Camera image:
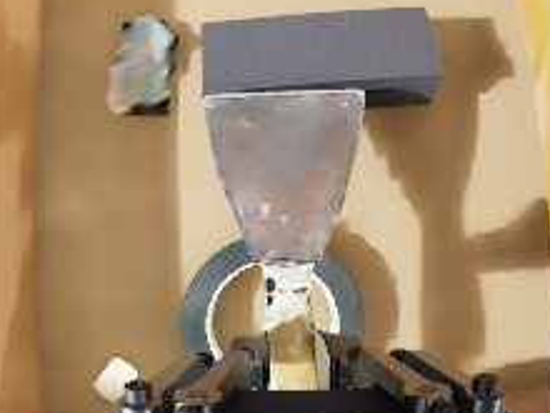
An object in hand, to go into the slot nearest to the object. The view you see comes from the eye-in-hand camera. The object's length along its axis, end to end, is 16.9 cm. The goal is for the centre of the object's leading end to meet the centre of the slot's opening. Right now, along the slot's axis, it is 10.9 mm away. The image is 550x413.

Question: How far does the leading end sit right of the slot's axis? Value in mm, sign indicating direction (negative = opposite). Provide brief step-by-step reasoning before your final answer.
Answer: Leading end at (282, 91), slot at (317, 94)
Gap along the axis ≈ 10.9 mm
Pushed straight in, it lands at (280, 71)
Its miss has a component of 33.8 px left
Scale that way ≈ 2.09 px/mm
Offset = 33.8 / 2.09 = 16.2 mm
Answer: -16.2
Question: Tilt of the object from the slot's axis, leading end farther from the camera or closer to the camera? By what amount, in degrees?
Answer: closer, 8°
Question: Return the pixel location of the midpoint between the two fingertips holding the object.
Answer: (290, 336)
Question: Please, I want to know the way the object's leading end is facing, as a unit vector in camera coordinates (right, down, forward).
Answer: [-0.03, -0.96, 0.26]
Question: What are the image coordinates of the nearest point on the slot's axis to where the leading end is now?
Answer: (320, 113)
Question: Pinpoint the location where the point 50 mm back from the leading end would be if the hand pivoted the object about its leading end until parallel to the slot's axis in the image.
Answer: (293, 194)
